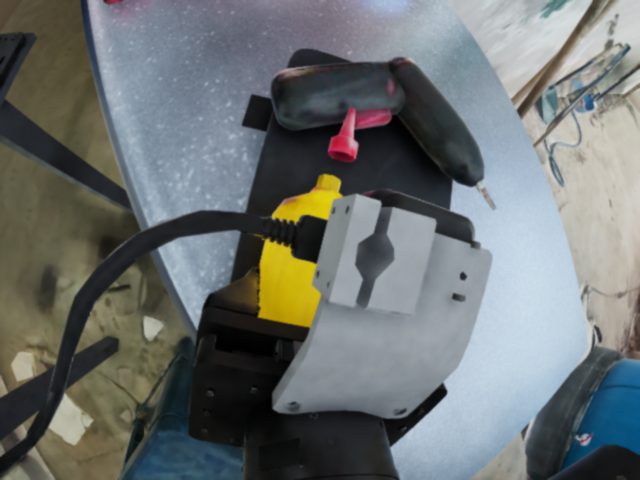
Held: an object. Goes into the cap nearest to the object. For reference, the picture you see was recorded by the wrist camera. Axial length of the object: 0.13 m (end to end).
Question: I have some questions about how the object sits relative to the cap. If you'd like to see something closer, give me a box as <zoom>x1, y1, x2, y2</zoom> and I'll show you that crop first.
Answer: <zoom>270, 100, 390, 220</zoom>
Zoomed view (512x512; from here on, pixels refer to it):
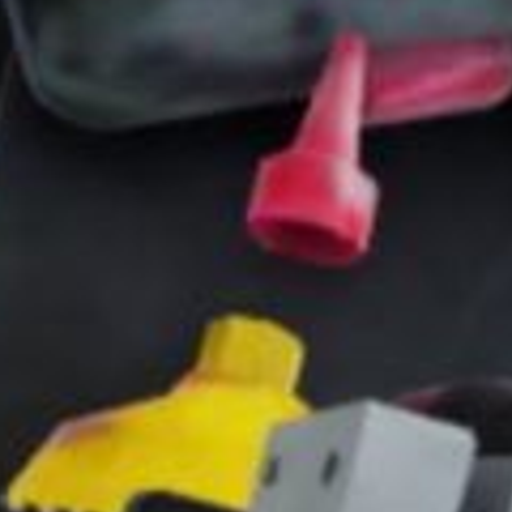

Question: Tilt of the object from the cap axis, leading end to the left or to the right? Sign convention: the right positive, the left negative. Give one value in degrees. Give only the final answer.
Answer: -1

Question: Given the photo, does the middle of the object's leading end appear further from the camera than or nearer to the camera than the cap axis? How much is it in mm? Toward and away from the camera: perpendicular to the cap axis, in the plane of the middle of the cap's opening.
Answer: nearer, 4.1 mm

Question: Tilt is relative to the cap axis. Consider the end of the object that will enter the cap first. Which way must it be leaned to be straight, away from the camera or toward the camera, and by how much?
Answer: Toward the camera, 8°
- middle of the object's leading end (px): (255, 339)
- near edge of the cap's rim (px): (309, 223)
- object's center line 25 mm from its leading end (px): (217, 487)
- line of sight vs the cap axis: 71°
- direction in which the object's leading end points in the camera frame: [0.24, -0.95, 0.20]
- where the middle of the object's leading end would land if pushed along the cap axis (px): (286, 226)
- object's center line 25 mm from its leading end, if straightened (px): (214, 492)
